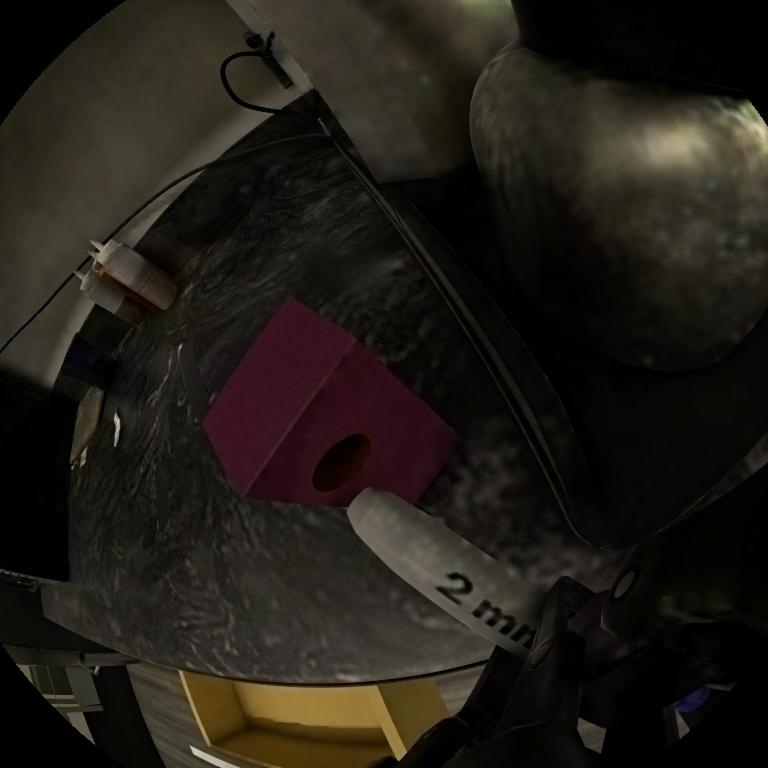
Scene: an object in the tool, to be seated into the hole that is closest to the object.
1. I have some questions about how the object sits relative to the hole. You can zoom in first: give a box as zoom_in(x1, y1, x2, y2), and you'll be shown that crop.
zoom_in(180, 400, 500, 720)
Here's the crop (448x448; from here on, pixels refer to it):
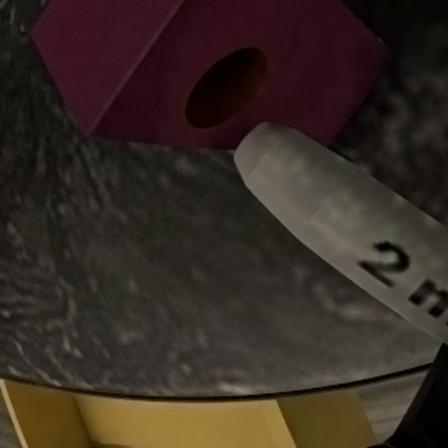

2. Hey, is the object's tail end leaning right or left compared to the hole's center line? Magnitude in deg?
Right, 6°

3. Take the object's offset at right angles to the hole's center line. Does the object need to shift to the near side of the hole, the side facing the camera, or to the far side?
near

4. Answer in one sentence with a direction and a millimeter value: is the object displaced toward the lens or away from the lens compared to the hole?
It is displaced 6.0 mm away from the lens.

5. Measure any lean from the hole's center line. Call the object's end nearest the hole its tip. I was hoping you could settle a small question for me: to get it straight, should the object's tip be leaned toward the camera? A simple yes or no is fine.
No

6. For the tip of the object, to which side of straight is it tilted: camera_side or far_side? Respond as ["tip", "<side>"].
["tip", "camera_side"]

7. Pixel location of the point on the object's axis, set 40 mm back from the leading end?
(408, 257)

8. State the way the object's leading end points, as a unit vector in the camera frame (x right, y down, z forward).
[-0.77, -0.48, 0.42]

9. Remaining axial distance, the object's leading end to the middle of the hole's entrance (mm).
8.9 mm

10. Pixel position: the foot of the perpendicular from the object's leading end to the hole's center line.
(256, 117)

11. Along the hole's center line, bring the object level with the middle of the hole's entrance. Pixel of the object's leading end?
(223, 113)
